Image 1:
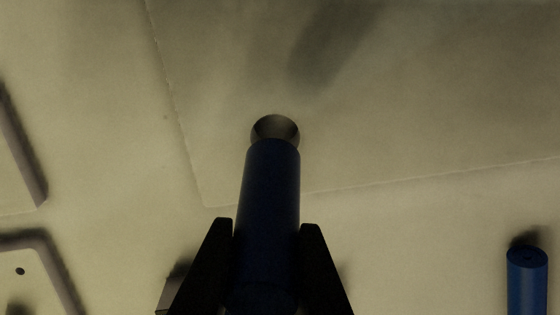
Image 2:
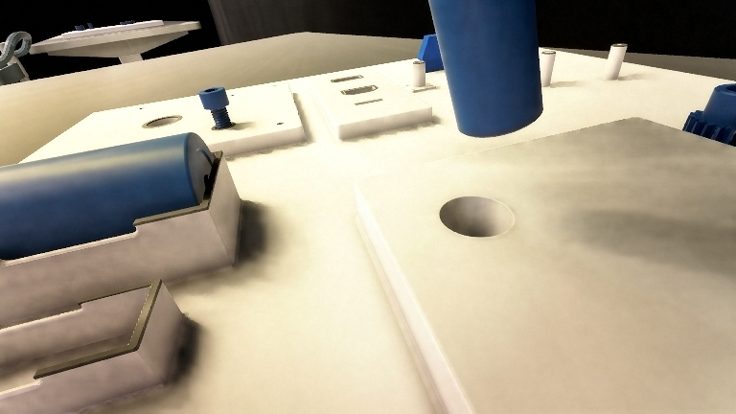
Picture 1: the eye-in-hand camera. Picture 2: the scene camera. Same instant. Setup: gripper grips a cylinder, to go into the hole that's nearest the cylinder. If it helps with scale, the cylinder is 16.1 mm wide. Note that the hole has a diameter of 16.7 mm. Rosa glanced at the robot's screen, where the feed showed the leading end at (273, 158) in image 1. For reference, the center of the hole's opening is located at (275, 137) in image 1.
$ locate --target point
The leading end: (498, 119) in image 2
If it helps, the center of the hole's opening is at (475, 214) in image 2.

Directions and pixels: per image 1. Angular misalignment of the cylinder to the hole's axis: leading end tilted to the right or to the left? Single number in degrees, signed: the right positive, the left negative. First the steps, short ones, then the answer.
Leading end at (273, 158)
30 mm back along its center line: (266, 237)
If it were straight, that would be at (269, 213)
The difference has a component of 1.0 px to the left
At about 4.18 px/mm, that's 1.0 / 4.18 = 0.2 mm
Its rear end leans asin(0.2 / 30) = 0° that way
Answer: 0

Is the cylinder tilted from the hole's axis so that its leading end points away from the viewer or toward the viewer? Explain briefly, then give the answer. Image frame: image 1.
If it were straight, the cylinder would be seen about 25° from end-on
It's seen about 40° from end-on
Its rear end leans 40 - 25 = 15° away from the viewer, so its leading end points toward the viewer
Answer: Toward

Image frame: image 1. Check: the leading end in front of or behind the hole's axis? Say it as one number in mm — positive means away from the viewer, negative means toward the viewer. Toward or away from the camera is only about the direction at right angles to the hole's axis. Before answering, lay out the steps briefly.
Image 1: leading end at (273, 158), hole at (275, 137)
Image 2: leading end at (498, 119), hole at (475, 214)
Let g be the gap along the axis, d the offset away from image 1's camera, and s the offset to the right in image 1
s ≈ -0.2 mm
In image 1 it looks 6.2 mm out along the axis: 0.39 g + 0.92 d = 6.2
In image 2 it looks 19.6 mm out along the axis: 0.82 g - 0.19 d - 0.54 s = 19.6
Solving: g = 23.1 mm, d = -3.0 mm
Answer: -3.0

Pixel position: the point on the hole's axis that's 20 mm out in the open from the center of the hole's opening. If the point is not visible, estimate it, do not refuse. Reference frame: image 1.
(273, 163)

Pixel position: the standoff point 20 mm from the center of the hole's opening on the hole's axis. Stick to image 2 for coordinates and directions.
(482, 135)

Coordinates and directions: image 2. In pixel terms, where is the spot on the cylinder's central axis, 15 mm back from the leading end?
(486, 42)

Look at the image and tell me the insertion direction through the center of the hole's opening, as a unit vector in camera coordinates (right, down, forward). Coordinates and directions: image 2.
[0.10, 0.83, 0.55]

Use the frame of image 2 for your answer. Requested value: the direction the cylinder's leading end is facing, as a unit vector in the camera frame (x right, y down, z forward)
[0.35, 0.78, 0.52]

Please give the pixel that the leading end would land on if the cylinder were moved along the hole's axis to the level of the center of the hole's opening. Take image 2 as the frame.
(487, 212)

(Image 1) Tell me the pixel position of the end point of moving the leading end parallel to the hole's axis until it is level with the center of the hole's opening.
(275, 129)
